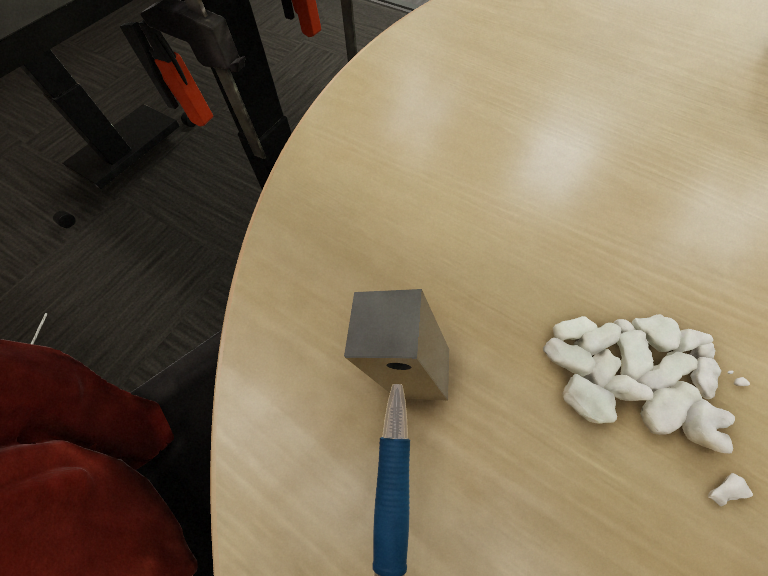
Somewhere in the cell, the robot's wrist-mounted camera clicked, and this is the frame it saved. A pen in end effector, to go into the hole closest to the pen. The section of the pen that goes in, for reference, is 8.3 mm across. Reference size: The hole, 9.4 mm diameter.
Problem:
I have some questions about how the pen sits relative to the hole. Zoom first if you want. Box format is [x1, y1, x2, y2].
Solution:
[310, 320, 470, 480]
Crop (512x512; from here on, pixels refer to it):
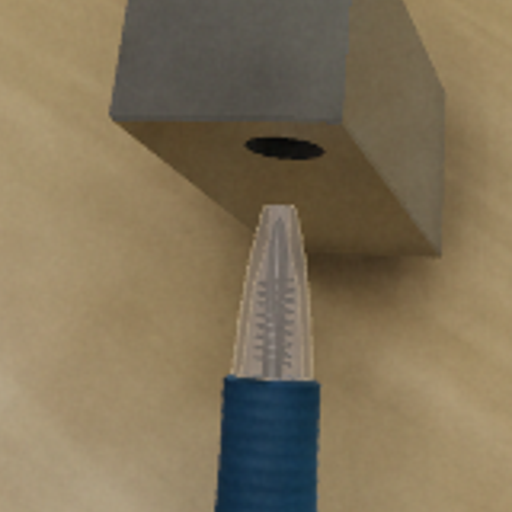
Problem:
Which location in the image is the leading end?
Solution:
(279, 205)
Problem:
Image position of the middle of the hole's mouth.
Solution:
(284, 148)
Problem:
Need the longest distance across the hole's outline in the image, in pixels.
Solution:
81 px
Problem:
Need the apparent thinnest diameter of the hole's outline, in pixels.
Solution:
22 px
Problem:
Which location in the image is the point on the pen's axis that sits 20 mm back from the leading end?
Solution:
(273, 394)
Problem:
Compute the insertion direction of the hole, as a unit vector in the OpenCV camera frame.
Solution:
[0.11, -0.89, 0.45]
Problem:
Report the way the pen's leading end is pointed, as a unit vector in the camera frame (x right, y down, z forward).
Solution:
[0.05, -0.95, 0.30]
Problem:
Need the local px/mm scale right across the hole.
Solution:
8.6
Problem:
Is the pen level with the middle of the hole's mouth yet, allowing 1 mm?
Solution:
no
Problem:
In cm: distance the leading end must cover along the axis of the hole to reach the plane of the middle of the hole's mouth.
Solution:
0.65 cm
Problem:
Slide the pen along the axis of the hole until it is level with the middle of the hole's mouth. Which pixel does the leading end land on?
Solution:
(284, 149)
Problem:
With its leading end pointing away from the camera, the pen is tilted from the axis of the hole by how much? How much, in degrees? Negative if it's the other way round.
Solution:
-9
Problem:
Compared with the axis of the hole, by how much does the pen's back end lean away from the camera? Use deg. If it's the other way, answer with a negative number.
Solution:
+9
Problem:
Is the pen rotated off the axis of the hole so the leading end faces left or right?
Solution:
left
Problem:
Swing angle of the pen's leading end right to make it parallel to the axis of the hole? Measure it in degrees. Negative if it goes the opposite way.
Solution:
+3
